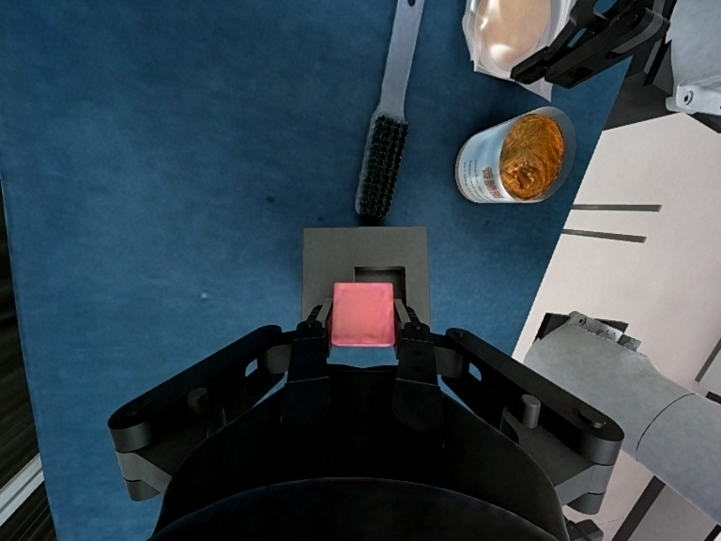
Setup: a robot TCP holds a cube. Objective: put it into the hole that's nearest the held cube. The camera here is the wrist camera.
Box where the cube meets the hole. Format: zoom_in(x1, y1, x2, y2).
zoom_in(250, 200, 460, 410)
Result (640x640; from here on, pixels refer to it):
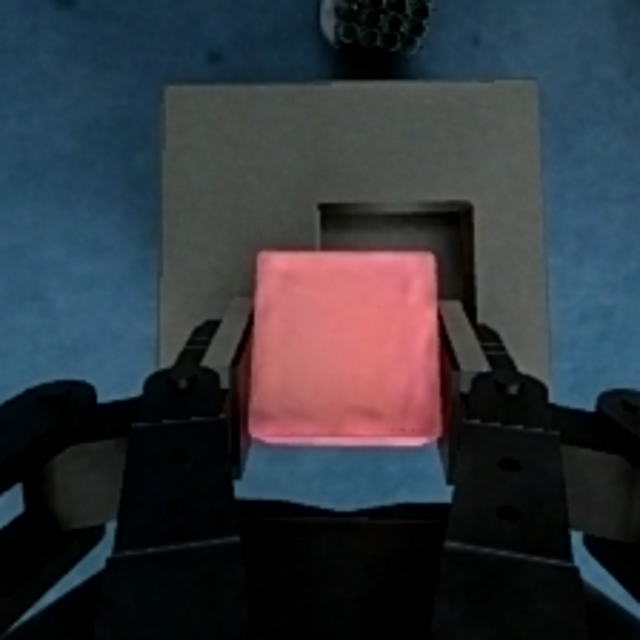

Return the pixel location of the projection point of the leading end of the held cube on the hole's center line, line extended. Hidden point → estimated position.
(396, 280)

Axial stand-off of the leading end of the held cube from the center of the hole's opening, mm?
Unclear when looking along the axis: roughly 0 to 10 mm. A side view would help.

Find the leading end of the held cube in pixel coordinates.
(345, 366)

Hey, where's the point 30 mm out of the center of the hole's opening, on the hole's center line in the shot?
(403, 275)

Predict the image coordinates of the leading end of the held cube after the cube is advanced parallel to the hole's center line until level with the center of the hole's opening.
(345, 364)

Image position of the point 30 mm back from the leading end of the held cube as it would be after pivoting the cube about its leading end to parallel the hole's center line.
(343, 379)

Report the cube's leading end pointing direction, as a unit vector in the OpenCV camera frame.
[0.01, 0.35, 0.94]

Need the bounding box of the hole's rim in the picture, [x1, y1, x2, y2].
[315, 200, 478, 362]

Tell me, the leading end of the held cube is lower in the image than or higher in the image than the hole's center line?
Lower

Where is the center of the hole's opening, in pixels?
(395, 280)

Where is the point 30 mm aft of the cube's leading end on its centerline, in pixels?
(345, 344)

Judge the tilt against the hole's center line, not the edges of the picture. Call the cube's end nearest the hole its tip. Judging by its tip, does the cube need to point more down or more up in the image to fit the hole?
up

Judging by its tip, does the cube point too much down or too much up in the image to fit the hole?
down

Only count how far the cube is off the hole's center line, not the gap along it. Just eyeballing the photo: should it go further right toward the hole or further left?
It should go further right.

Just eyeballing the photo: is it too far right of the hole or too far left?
It's too far left.
